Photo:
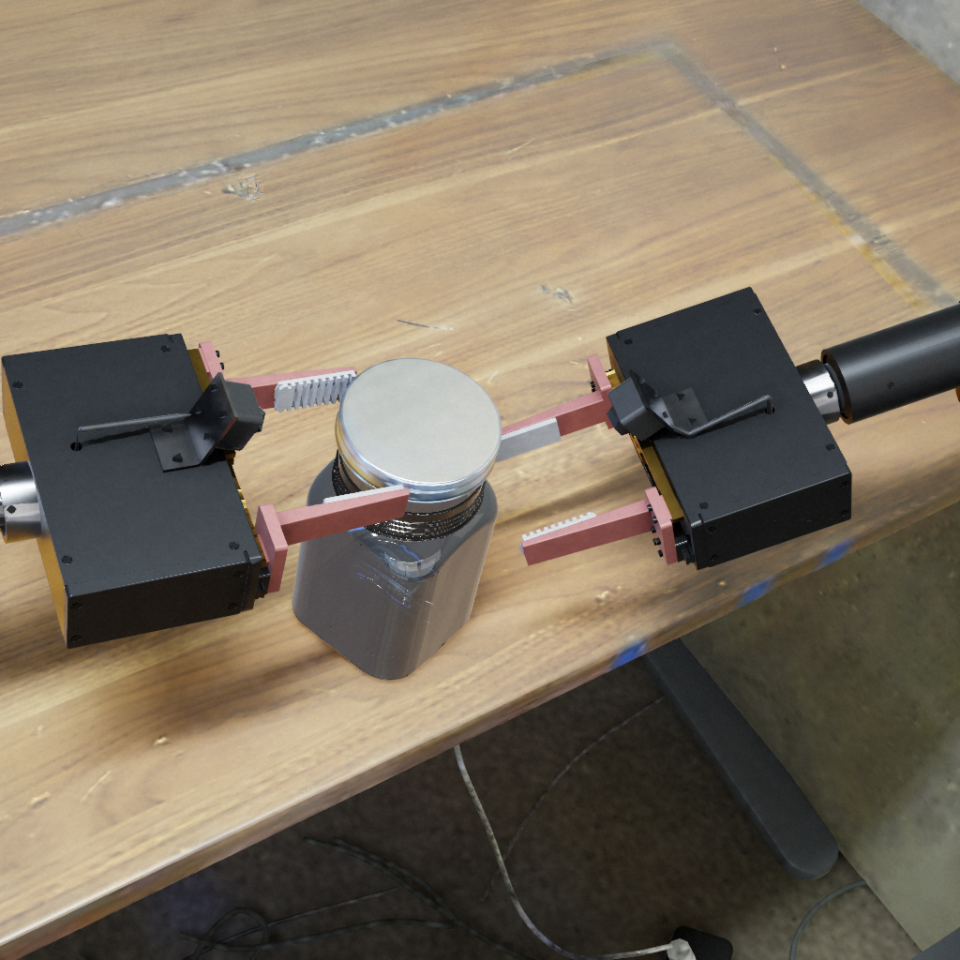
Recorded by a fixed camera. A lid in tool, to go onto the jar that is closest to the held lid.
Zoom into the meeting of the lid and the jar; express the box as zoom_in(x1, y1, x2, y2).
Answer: zoom_in(240, 320, 520, 600)
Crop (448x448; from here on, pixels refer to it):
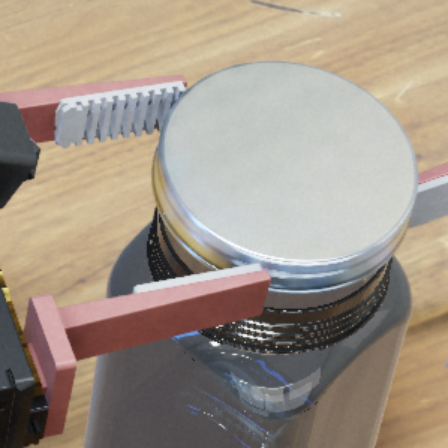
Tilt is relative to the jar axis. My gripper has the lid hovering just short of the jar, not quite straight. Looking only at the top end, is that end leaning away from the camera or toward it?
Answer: Toward the camera.
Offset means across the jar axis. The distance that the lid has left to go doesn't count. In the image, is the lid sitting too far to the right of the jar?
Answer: No
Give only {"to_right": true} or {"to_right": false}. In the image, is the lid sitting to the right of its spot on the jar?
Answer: {"to_right": false}
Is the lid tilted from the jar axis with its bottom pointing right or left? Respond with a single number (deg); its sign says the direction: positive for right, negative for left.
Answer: -2
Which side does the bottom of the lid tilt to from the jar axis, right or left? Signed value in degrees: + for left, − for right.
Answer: 2
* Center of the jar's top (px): (277, 220)
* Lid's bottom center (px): (280, 190)
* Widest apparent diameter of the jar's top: 237 px
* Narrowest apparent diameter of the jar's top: 173 px
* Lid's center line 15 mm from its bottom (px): (288, 160)
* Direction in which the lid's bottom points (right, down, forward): [-0.20, 0.60, 0.77]
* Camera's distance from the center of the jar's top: 83.2 cm
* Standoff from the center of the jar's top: 13.8 mm
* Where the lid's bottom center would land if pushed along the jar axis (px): (274, 219)
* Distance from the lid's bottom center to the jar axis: 1.1 mm
